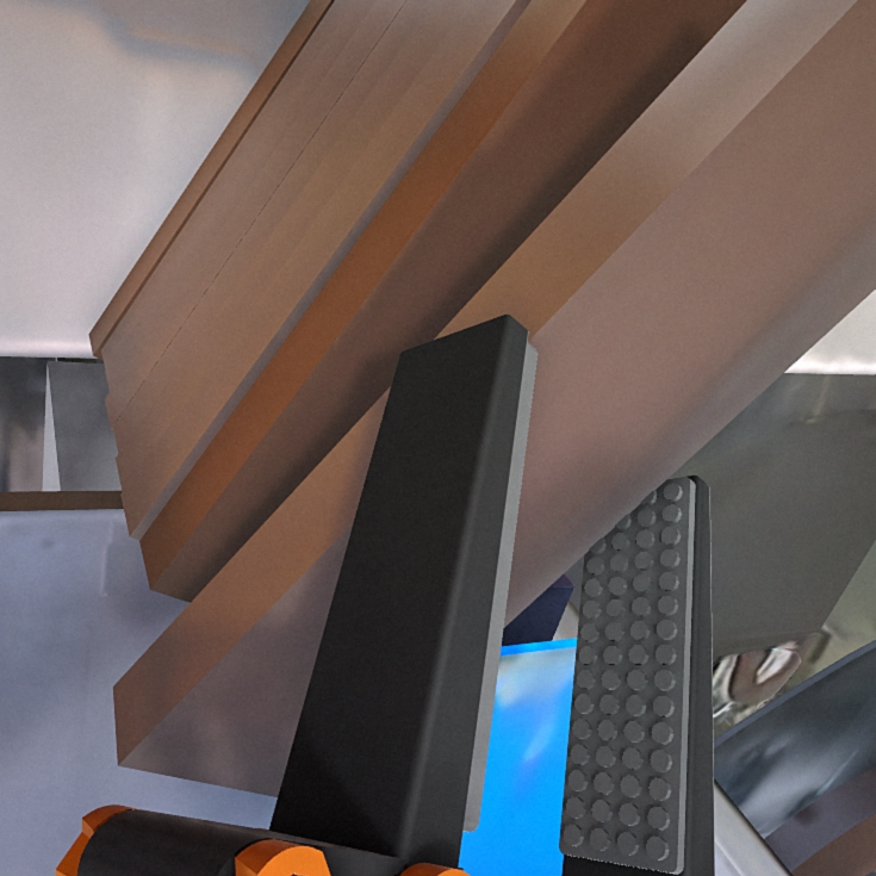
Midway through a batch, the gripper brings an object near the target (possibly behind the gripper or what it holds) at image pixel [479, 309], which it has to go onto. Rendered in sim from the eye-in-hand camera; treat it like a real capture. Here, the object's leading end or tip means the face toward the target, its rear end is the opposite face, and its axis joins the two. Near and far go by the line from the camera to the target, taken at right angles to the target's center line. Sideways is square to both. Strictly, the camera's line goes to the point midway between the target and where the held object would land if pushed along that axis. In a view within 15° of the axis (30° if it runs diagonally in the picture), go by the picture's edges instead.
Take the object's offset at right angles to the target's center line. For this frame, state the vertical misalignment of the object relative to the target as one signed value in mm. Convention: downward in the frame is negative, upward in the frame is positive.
-10.8 mm
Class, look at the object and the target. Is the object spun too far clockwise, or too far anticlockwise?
clockwise
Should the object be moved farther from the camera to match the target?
Yes
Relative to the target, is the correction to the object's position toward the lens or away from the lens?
Away from the lens
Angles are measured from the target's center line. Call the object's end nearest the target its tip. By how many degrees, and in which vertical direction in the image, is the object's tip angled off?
6° up
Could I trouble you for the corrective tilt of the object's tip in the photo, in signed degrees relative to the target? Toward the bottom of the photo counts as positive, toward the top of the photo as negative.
+6°
